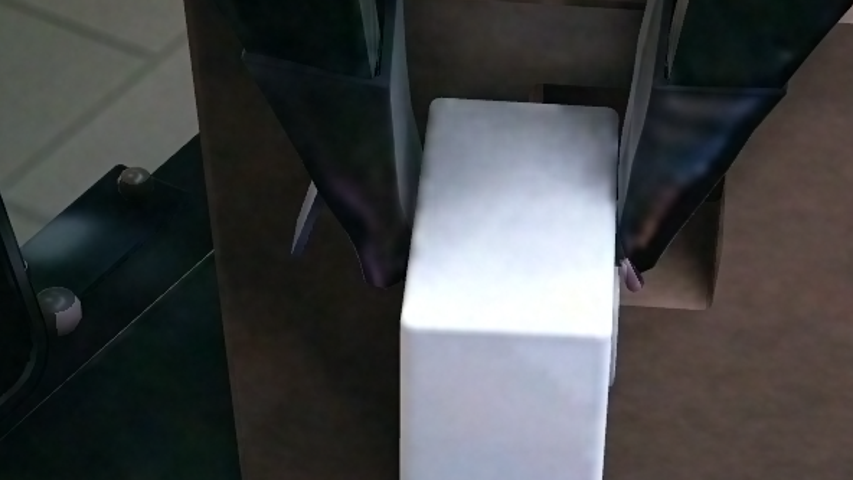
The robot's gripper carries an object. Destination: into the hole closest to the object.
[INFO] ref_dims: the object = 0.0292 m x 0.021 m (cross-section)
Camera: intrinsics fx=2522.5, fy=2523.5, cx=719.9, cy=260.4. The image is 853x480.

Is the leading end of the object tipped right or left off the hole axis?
Left

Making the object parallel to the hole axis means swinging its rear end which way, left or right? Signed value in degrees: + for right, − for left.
-4

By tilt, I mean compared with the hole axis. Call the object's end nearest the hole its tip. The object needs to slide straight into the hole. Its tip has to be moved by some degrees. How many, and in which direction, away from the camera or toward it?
3 degrees, toward the camera.

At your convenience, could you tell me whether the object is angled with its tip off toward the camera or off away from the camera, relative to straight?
Away

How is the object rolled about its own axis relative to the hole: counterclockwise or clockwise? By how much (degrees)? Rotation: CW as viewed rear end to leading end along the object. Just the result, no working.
2 degrees clockwise

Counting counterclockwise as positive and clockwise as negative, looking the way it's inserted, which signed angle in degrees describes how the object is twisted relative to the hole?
-2°

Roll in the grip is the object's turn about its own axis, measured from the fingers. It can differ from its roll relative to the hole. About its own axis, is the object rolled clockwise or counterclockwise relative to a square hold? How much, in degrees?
1 degree counterclockwise

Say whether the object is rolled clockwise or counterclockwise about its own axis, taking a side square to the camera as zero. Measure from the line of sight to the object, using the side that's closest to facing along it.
Counterclockwise

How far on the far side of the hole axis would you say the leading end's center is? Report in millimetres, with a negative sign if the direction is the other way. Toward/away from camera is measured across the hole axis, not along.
-0.5

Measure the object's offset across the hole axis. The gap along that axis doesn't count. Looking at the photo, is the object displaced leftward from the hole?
Yes

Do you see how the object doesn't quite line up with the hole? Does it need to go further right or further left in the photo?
It needs to go further right.
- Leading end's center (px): [520, 211]
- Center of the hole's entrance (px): [624, 200]
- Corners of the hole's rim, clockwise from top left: [521, 82], [729, 95], [719, 311], [525, 298]
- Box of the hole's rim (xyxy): [521, 82, 729, 311]
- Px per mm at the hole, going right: 9.3
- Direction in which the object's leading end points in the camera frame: [-0.01, -0.61, 0.79]
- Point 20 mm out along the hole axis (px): [607, 323]
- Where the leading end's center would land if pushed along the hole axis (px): [526, 181]
